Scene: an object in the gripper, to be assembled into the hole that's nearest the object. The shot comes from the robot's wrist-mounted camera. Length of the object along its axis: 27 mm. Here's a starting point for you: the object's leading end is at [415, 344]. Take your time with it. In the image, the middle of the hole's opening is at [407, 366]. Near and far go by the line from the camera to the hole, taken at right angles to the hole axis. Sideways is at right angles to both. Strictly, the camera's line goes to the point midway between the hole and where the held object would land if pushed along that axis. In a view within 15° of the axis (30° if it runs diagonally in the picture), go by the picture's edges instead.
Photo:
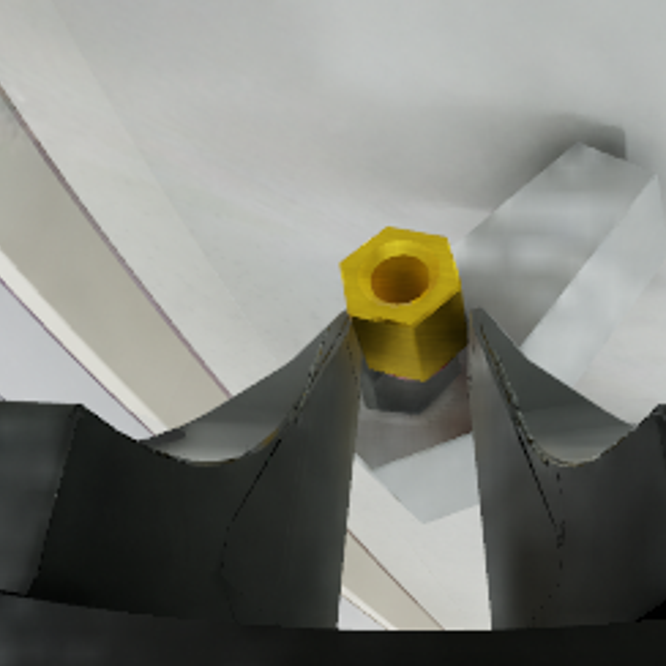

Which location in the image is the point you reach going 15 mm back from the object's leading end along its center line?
[406, 307]
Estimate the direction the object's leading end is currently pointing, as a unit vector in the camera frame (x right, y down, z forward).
[0.09, 0.55, 0.83]
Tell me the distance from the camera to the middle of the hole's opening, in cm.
16.6 cm
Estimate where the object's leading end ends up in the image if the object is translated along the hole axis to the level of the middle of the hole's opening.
[425, 360]
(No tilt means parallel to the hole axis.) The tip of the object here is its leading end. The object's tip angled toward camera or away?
away
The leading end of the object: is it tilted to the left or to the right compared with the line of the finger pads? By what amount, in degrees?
5° right
